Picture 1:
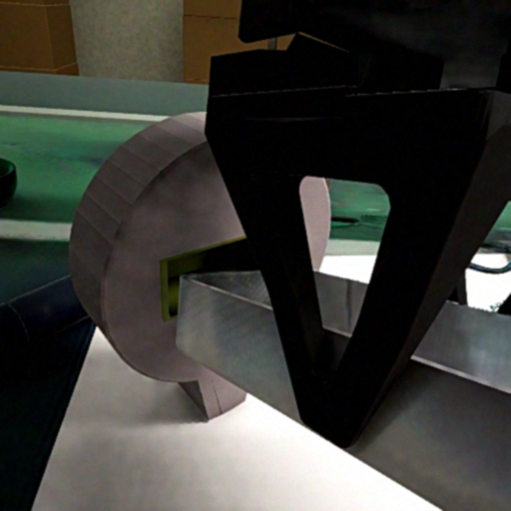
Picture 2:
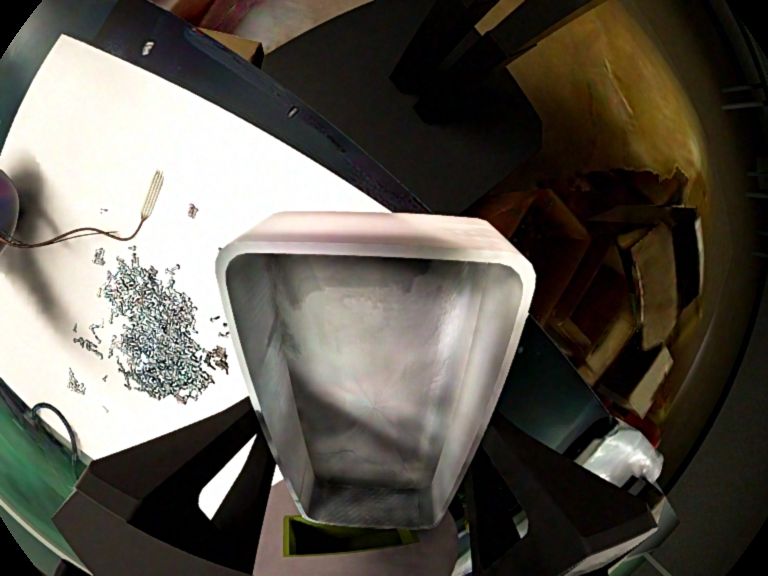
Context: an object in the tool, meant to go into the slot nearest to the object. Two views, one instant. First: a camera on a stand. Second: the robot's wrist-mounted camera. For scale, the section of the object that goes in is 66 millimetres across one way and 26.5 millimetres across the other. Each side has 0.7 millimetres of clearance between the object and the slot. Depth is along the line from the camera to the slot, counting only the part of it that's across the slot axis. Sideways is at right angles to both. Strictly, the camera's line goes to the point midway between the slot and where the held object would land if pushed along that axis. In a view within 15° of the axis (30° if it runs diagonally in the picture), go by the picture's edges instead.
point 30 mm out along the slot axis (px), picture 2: (346, 501)
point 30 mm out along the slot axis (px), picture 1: (277, 300)
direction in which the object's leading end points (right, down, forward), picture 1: [-0.65, -0.16, 0.75]
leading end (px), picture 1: (242, 302)
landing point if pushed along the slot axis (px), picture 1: (210, 276)
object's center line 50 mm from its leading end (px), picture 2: (371, 460)
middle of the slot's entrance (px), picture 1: (234, 268)
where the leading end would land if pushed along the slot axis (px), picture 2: (371, 529)
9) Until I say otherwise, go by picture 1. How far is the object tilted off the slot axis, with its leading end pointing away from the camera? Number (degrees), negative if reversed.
9
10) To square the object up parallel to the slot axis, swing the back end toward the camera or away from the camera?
away
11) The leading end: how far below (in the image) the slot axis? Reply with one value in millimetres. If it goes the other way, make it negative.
9
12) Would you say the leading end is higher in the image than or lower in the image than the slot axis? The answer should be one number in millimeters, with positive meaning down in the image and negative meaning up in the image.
9
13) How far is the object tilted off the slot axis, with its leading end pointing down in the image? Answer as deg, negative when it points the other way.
13
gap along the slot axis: 23 mm
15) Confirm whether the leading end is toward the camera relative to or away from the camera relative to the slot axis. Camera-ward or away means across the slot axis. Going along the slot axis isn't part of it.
toward
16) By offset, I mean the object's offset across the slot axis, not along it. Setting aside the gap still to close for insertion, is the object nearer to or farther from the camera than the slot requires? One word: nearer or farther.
nearer
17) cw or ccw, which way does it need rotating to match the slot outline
ccw
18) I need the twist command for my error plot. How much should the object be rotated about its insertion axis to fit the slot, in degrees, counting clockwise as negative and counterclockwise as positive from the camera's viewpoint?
14°
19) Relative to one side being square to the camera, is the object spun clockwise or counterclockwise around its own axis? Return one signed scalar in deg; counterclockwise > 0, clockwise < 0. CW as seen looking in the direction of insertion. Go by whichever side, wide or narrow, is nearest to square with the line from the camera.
21
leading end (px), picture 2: (371, 506)
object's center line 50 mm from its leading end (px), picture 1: (338, 339)
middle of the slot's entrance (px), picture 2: (348, 531)
